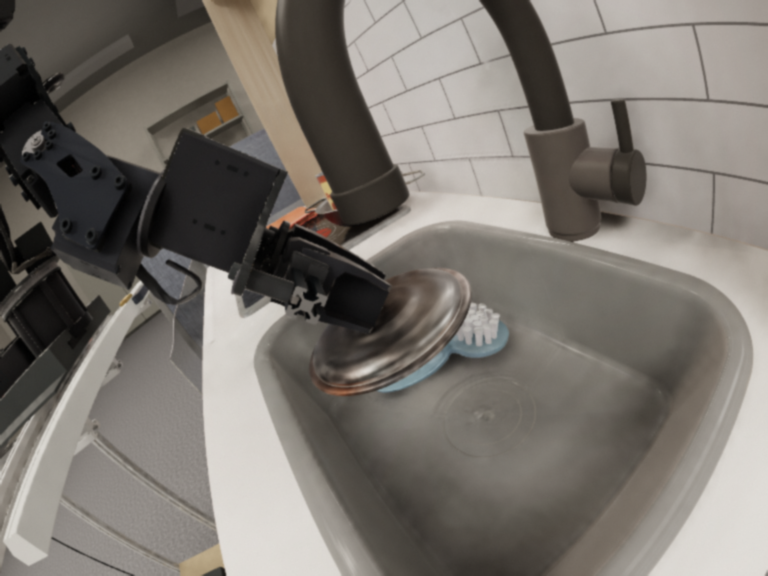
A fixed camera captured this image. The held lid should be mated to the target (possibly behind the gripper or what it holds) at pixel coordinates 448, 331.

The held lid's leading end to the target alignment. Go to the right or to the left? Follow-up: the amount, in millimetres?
right, 25.8 mm
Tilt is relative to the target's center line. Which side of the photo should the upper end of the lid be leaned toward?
The right.
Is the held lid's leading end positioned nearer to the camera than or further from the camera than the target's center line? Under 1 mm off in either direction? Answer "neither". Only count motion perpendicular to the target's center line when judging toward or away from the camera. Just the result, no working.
further
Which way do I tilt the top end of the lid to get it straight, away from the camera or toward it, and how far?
Toward the camera, 5 degrees
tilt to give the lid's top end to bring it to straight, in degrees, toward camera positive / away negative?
+5°
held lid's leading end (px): [385, 324]
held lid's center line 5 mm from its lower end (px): [380, 317]
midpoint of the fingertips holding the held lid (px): [380, 297]
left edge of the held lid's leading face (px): [310, 367]
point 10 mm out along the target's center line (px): [442, 315]
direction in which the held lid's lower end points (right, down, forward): [0.49, 0.78, 0.38]
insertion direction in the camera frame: [0.39, 0.79, 0.47]
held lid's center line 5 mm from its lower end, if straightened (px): [381, 317]
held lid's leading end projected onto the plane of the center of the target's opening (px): [390, 333]
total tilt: 8°
